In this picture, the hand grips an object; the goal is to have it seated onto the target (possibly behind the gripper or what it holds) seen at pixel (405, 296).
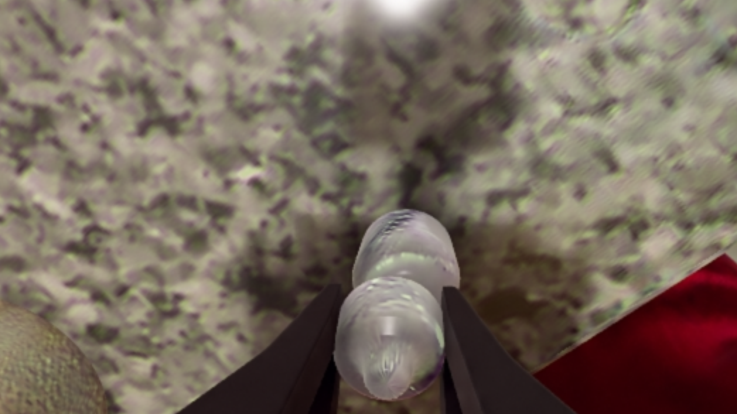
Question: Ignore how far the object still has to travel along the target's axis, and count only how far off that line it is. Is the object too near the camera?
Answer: Yes
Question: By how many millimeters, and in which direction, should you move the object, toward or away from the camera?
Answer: 5.5 mm away from the camera
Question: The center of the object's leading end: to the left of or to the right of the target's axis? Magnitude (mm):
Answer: 3.0 mm left
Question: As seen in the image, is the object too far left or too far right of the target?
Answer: Too far left
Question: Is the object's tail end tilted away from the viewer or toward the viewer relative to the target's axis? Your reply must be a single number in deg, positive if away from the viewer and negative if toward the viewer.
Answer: 1
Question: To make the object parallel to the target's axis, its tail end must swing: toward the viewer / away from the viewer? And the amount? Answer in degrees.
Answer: 1° toward
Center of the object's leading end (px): (391, 321)
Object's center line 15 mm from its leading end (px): (388, 364)
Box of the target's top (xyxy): [372, 267, 438, 325]
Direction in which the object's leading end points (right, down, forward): [0.03, -0.37, 0.93]
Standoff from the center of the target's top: 21.5 mm
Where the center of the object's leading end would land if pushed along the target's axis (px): (394, 276)
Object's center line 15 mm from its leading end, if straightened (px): (388, 362)
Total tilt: 1°
